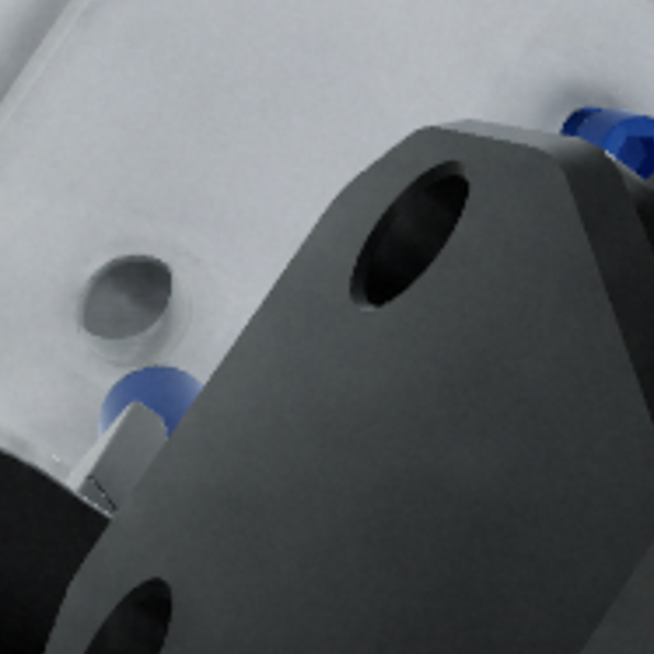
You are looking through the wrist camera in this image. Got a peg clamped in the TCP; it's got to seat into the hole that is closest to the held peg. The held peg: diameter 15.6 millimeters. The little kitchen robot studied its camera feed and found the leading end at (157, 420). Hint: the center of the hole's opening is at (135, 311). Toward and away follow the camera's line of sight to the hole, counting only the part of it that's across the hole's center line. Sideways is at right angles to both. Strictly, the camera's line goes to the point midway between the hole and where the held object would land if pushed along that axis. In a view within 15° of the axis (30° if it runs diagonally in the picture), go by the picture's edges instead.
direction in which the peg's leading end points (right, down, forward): [-0.05, -0.16, 0.99]

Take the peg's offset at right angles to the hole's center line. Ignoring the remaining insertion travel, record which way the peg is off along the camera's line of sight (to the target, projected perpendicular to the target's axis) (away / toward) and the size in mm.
Away, 6.7 mm
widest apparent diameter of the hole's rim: 117 px
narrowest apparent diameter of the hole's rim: 110 px

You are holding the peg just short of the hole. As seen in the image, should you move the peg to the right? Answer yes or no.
Yes

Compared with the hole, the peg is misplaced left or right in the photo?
Left
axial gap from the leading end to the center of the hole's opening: 2.12 cm
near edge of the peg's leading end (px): (127, 372)
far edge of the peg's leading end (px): (186, 468)

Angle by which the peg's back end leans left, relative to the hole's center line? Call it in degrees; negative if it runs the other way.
6
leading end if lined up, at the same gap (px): (166, 358)
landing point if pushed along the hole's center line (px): (127, 368)
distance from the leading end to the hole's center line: 0.85 cm
